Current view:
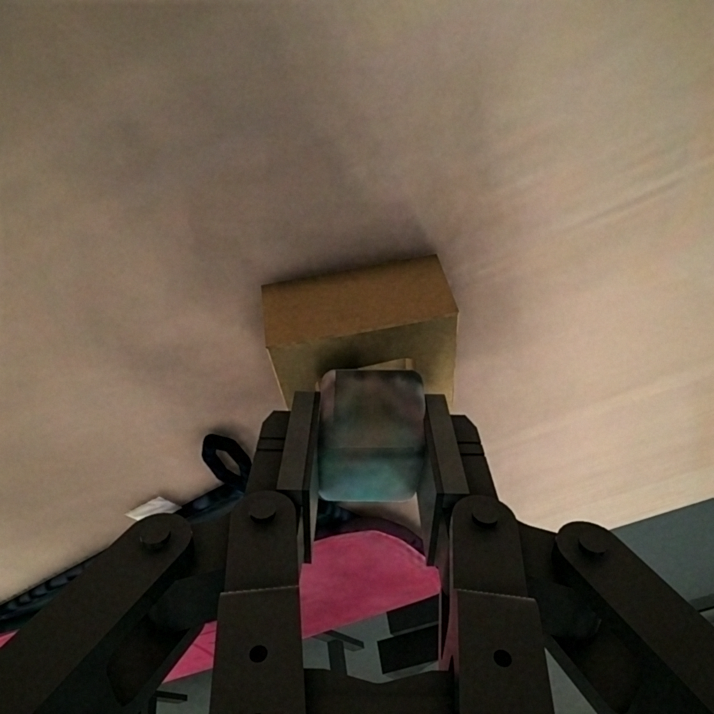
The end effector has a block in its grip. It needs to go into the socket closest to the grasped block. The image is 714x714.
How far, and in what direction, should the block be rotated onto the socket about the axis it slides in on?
8 degrees counterclockwise
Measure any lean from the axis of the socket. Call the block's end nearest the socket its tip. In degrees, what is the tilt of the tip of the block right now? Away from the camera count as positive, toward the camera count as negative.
+2°
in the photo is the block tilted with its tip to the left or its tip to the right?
right
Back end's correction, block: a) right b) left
a
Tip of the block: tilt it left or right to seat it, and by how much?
Left by 10°
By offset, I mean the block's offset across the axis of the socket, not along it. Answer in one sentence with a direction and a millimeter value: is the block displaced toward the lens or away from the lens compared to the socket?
It is displaced 7.7 mm toward the lens.
